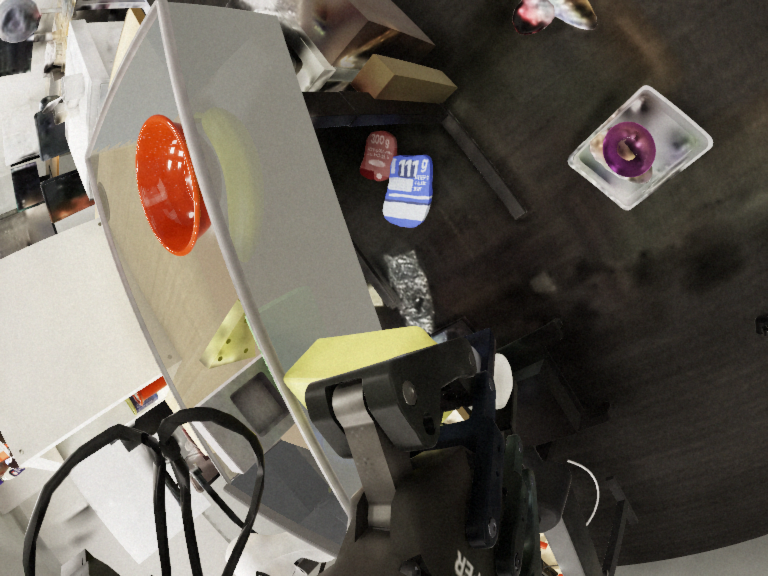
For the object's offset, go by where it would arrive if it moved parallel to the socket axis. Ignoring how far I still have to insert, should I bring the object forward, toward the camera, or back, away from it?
I should bring it back.
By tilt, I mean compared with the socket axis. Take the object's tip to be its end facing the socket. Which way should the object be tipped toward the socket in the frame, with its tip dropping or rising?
dropping
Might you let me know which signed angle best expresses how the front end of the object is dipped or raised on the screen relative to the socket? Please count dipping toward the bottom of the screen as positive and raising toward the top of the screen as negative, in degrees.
-10°
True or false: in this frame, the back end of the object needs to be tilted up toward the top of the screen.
True
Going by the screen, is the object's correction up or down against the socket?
The correction is down on the screen.
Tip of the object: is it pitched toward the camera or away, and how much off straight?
Toward, 2°
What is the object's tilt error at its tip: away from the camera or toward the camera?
The tip is off by 2° toward the camera.
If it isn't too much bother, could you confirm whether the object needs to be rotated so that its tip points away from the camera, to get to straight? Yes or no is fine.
Yes
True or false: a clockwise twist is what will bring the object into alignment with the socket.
True
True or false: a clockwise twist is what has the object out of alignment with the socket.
False
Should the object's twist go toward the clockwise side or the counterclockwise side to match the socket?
clockwise
